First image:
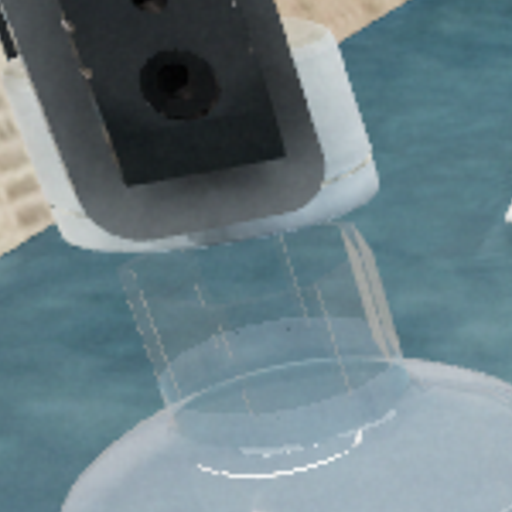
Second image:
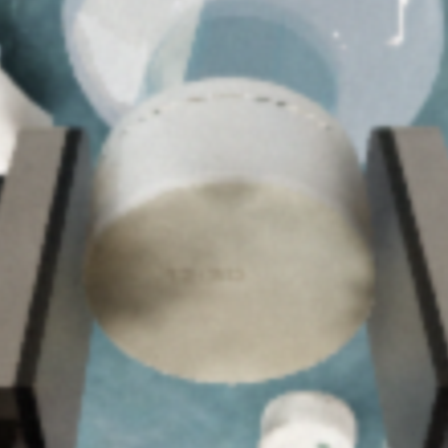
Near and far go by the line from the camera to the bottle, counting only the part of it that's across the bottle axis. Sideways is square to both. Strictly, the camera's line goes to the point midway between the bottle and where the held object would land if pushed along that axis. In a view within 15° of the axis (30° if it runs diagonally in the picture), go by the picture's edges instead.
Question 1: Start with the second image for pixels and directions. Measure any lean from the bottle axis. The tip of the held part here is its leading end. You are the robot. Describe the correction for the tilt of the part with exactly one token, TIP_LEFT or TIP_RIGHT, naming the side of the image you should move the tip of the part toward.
TIP_RIGHT

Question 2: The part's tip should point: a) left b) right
b
